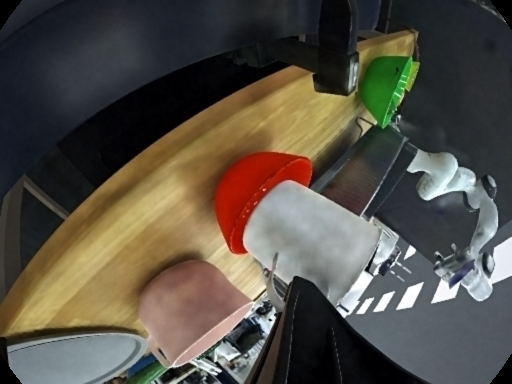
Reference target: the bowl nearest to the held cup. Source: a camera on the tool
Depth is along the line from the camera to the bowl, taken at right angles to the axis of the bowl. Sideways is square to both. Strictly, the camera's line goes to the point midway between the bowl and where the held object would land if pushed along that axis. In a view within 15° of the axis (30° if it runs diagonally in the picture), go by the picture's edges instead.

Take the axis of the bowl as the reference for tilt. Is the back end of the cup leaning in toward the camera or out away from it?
toward
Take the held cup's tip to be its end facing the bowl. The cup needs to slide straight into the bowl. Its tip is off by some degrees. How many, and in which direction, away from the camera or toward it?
3 degrees, away from the camera.
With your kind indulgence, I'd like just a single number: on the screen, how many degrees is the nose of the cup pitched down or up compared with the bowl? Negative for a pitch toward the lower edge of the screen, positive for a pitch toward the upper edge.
-5°
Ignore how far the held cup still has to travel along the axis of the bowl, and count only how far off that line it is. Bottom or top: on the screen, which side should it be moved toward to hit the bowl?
top
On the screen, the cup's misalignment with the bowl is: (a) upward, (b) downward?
(b) downward
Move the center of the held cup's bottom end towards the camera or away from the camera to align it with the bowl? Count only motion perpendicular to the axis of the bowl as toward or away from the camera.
away
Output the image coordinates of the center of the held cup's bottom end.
(269, 215)
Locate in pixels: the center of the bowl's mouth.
(274, 210)
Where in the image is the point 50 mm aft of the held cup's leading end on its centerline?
(321, 250)
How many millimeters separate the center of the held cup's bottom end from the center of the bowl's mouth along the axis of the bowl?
8 mm
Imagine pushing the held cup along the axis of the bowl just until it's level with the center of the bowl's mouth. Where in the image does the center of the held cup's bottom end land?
(263, 210)
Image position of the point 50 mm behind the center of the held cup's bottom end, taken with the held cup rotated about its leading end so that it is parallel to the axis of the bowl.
(318, 254)
